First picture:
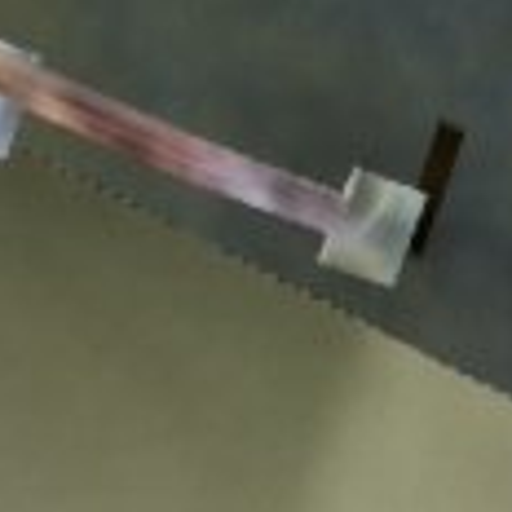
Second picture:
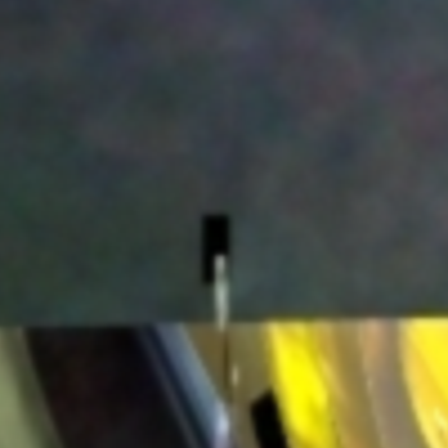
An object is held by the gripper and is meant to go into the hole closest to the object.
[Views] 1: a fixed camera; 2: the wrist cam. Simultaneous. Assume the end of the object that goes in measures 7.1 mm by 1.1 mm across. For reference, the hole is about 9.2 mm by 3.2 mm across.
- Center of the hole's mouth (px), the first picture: (430, 190)
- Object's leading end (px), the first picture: (406, 240)
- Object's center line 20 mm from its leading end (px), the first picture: (181, 151)
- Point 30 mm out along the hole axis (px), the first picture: (76, 73)
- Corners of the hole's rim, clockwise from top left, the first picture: (439, 123), (464, 133), (421, 256), (397, 245)
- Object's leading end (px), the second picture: (221, 280)
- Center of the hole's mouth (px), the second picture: (216, 249)
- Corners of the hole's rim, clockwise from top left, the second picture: (203, 217), (229, 216), (229, 281), (203, 281)
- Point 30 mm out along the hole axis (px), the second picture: (220, 388)
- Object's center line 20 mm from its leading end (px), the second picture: (223, 362)
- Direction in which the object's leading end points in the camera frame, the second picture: [-0.07, -0.33, 0.94]
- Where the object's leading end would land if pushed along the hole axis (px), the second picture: (220, 276)
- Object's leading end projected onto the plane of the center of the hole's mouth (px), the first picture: (416, 243)
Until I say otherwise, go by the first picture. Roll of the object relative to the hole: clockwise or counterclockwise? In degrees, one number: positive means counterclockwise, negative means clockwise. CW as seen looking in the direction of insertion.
0
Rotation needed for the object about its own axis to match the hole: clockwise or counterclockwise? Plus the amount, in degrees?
0 deg
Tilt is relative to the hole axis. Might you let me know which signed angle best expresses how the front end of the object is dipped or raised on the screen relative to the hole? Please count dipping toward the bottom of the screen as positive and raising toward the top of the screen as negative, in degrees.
+3°
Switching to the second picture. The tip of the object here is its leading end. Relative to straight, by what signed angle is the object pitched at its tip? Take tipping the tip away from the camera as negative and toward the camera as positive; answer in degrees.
-3°
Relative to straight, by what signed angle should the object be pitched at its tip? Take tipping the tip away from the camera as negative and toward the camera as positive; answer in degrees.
+3°
